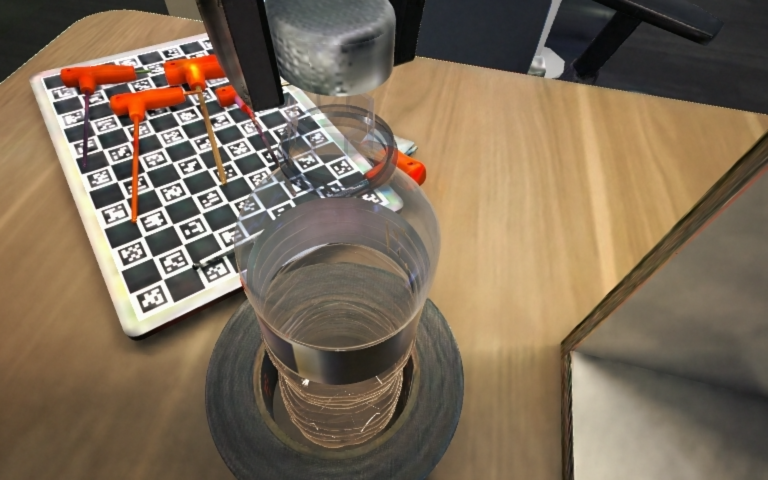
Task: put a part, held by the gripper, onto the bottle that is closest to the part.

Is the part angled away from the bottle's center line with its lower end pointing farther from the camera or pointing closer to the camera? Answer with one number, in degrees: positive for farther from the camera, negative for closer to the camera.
1.0

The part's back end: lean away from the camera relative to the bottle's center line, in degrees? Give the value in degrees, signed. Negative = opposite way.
-1.0

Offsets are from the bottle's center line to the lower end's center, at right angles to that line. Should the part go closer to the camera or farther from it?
Closer

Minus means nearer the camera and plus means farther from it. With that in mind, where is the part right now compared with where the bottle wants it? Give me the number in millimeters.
+3.5 mm
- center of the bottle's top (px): [330, 108]
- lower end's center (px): [333, 58]
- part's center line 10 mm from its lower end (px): [332, 11]
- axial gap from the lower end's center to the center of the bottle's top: 10.2 mm
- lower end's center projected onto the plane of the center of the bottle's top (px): [334, 98]
